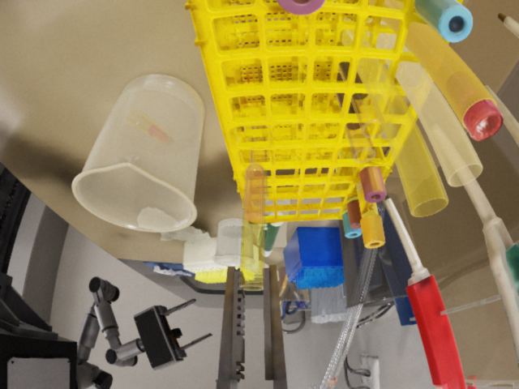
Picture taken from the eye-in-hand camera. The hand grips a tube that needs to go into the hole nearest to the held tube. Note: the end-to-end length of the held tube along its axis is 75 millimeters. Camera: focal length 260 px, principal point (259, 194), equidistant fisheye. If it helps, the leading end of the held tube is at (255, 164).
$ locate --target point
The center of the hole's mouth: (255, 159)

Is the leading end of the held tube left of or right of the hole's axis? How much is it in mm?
0.2 mm left

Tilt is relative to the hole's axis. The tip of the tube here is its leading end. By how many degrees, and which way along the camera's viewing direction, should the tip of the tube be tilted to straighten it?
2° toward the camera

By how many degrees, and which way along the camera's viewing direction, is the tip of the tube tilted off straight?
2° away from the camera

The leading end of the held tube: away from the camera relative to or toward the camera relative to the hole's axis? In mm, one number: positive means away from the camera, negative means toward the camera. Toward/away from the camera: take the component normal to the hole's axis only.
2.7

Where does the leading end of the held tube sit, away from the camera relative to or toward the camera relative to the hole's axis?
away
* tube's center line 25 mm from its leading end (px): (254, 199)
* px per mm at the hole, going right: 1.6
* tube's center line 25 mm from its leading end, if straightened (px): (255, 200)
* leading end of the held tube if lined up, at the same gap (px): (255, 161)
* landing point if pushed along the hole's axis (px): (255, 162)
